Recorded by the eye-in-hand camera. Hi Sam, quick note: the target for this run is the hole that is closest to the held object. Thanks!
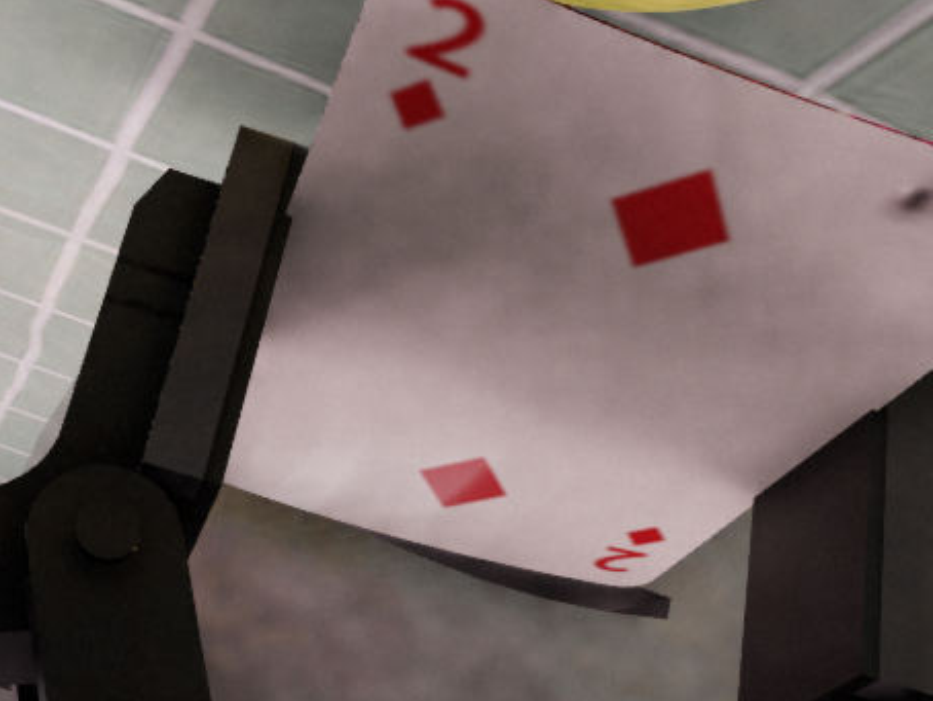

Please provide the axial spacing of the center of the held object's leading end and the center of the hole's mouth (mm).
8.8 mm

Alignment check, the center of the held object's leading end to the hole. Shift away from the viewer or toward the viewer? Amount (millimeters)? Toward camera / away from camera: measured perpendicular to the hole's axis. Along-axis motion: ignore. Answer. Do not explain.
Away, 8.7 mm

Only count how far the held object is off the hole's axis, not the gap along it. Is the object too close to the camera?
Yes.

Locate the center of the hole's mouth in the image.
(458, 548)

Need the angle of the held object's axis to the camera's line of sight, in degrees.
28°

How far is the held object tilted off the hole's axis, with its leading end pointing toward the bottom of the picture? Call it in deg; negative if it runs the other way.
13

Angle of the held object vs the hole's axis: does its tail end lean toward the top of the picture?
Yes

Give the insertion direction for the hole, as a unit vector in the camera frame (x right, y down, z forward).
[-0.29, 0.19, 0.94]

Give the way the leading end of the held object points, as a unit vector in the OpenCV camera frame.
[-0.20, 0.39, 0.90]

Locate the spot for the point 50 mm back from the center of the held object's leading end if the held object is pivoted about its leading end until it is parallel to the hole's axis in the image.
(629, 446)

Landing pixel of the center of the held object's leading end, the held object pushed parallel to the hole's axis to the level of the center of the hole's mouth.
(390, 547)

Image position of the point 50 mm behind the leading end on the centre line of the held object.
(574, 333)

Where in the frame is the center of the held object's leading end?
(417, 536)
